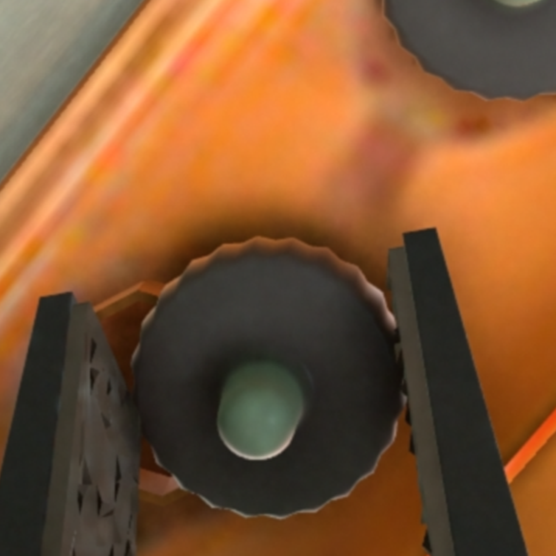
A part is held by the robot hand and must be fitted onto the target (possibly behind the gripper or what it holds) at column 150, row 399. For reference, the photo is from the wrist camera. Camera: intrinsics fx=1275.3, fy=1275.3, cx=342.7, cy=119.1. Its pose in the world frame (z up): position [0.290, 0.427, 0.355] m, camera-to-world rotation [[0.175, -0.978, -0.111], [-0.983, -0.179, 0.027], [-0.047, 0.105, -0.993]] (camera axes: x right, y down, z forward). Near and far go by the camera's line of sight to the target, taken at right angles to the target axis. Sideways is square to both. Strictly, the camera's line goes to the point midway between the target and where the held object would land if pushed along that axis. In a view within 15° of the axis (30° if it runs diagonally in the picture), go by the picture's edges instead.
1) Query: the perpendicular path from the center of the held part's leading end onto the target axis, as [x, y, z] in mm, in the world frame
[-8.6, 15.9, 0.0]

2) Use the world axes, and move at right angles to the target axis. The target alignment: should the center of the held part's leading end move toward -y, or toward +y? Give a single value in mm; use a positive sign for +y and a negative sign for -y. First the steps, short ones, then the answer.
Move to the right ≈ -13.0 mm, along [-0.27, -0.96, 0.00]
Move further from the camera ≈ 12.6 mm, along [-0.96, 0.27, 0.00]
y: -13.0 × -0.96 + 12.6 × 0.27 = 15.9 mm
So: 15.9

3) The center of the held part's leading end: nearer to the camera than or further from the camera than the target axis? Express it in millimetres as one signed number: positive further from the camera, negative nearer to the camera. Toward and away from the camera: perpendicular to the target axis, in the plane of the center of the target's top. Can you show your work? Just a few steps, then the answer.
Leading end at [272, 366], target at [150, 399]
Gap along the axis ≈ 3.1 mm
Pushed straight on, it lands at [275, 360]
Its miss has a component of 89.2 px nearer to the camera
Scale that way ≈ 7.09 px/mm
Offset = 89.2 / 7.09 = 12.6 mm
So: -12.6

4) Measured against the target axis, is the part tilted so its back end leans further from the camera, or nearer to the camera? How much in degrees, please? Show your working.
If it were straight, the part would be seen about 18° from end-on
It's seen about 17° from end-on
Its back end leans 18 - 17 = 1° nearer to the camera, so its leading end points further from the camera
So: 1 degree nearer

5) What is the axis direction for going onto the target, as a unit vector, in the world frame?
[0.00, 0.00, -1.00]

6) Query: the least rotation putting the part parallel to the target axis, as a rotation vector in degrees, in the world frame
[-1, -1, 0]
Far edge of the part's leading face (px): [216, 483]
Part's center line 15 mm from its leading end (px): [262, 402]
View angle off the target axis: 21 degrees
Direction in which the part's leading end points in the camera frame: [0.03, -0.10, 0.99]
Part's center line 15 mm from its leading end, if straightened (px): [260, 403]
